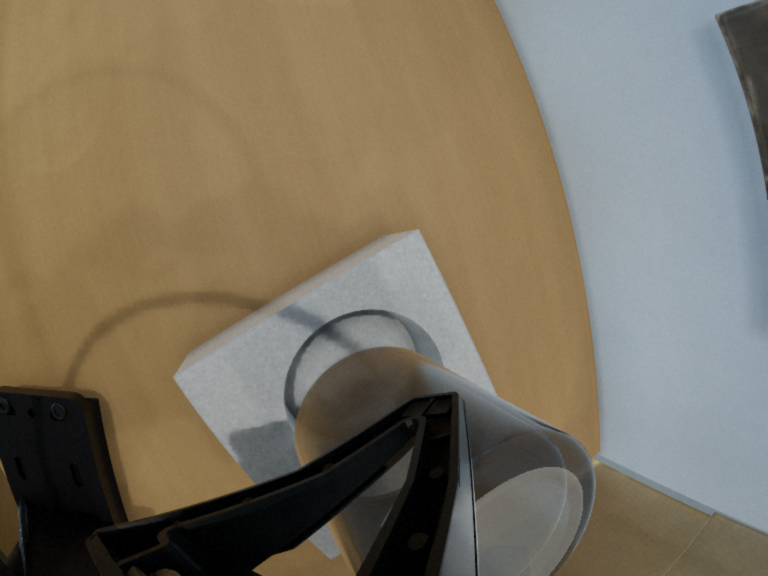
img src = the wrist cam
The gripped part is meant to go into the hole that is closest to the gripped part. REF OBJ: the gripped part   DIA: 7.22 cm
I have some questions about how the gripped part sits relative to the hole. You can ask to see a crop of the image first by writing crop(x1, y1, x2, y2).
crop(130, 116, 590, 576)
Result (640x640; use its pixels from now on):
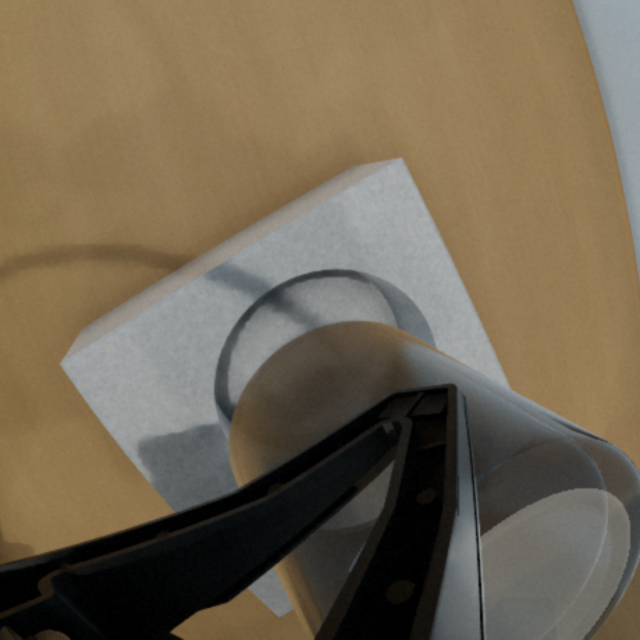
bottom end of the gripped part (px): x=349, y=436
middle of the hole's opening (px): x=333, y=386
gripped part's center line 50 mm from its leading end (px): x=429, y=522
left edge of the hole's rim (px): x=214, y=397
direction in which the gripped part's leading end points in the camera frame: [-0.36, -0.06, 0.93]
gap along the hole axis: 16 mm
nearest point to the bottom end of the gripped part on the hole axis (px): x=350, y=403

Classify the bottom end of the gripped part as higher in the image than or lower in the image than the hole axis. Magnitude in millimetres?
lower, 11 mm

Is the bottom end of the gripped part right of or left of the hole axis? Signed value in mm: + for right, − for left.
0

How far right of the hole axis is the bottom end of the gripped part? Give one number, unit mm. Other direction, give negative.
0

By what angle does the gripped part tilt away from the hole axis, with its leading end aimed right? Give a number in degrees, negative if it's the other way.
-1

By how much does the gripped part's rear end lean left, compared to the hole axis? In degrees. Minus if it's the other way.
-1
